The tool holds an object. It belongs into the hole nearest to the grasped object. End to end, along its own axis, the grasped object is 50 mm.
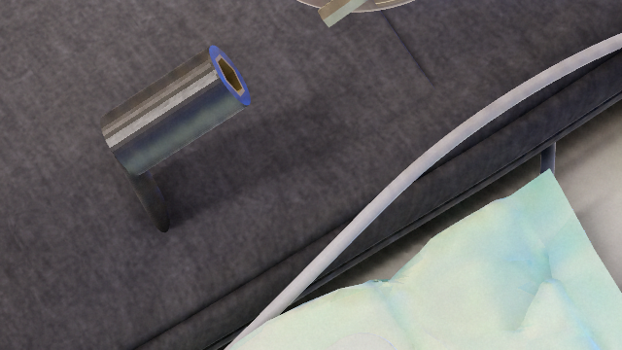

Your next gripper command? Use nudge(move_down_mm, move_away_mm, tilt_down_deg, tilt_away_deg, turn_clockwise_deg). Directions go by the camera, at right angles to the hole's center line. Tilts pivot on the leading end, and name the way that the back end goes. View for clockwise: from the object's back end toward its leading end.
nudge(-0.7, -3.1, 2, -3, 0)
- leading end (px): (323, 18)
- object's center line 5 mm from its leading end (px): (340, 6)
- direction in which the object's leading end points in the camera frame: [-0.80, 0.55, 0.22]
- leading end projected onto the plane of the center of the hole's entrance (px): (234, 75)
